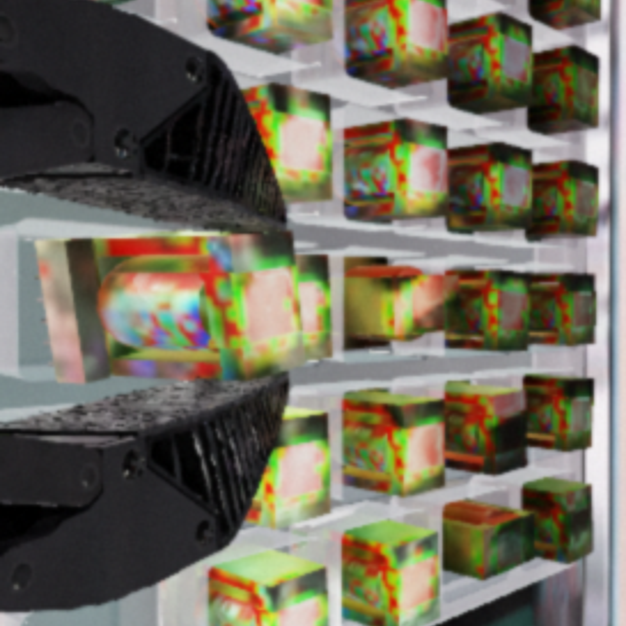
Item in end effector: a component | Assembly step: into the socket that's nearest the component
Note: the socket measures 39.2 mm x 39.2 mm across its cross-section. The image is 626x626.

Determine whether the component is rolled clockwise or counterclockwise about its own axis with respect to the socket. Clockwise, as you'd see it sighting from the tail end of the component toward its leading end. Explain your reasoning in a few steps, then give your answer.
Across its leading end, its midline runs from (91, 248) to (106, 352)
Matched to the socket, that would run from (98, 248) to (99, 353)
So it's rolled about 9° counterclockwise
Answer: counterclockwise

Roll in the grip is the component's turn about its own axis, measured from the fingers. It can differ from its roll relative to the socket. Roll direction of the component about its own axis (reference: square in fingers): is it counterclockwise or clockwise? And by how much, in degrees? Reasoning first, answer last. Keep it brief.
Across its leading end, its midline runs from (91, 248) to (106, 352)
Square in the fingers, that would run from (97, 248) to (100, 353)
So it's rolled about 8° counterclockwise
Answer: counterclockwise, 8 degrees

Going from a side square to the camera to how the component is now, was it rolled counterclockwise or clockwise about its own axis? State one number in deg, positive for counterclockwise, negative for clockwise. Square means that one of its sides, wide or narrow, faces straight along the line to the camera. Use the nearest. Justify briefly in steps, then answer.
Across its leading end, its midline runs from (91, 248) to (106, 352)
Square to the camera, that would run from (98, 248) to (99, 353)
So it's rolled about 9° counterclockwise
Answer: 9

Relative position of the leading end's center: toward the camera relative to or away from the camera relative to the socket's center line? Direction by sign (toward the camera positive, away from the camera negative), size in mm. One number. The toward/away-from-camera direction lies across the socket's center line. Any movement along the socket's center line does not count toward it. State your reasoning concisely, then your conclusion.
Leading end at (99, 301), socket at (105, 302)
Gap along the axis ≈ 12.8 mm
Pushed straight in, it lands at (74, 300)
Its miss has a component of 30.4 px toward the camera
Scale that way ≈ 4.13 px/mm
Offset = 30.4 / 4.13 = 7.4 mm
Answer: 7.4

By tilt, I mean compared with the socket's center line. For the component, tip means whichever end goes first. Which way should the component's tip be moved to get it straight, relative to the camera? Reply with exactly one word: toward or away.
away

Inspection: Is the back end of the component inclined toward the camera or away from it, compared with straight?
The back end is inclined 15° away from the camera.

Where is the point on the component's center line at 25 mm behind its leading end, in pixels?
(177, 302)

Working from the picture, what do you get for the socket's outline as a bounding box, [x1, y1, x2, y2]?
[16, 216, 180, 384]

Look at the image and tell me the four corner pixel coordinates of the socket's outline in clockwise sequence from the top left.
(16, 216), (180, 231), (180, 374), (17, 384)
